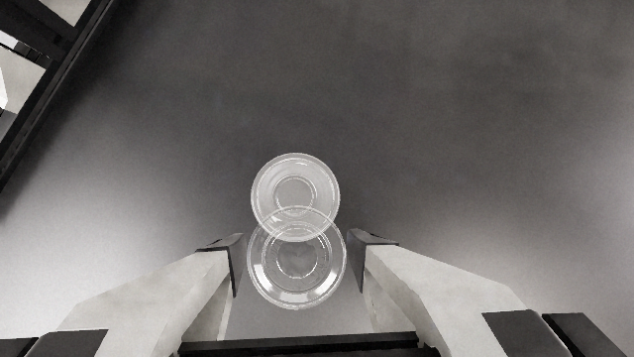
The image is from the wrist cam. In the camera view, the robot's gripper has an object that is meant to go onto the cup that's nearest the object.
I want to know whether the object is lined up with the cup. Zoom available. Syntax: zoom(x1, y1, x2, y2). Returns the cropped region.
zoom(140, 57, 440, 357)
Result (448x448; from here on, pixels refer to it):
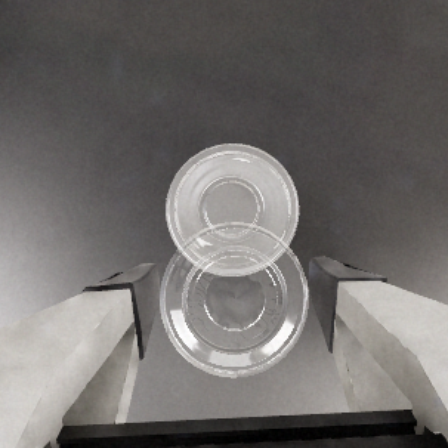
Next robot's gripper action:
Tilt the object's rear end 8.2 degrees down in the image, pivoting on its leading end. Move the object 0.5 mm left and 27.9 mm up in the image. Then push it straight on.
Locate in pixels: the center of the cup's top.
(233, 209)
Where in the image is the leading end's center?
(234, 297)
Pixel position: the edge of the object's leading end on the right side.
(310, 296)
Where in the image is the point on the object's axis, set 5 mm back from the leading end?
(234, 298)
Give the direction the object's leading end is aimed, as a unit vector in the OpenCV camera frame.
[-0.06, 0.18, 0.98]
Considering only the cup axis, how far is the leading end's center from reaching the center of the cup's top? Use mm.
Can't tell exactly from nearly end-on: roughly 0 to 11 mm. A look from the side would help.
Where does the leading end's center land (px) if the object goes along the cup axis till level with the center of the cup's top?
(234, 295)
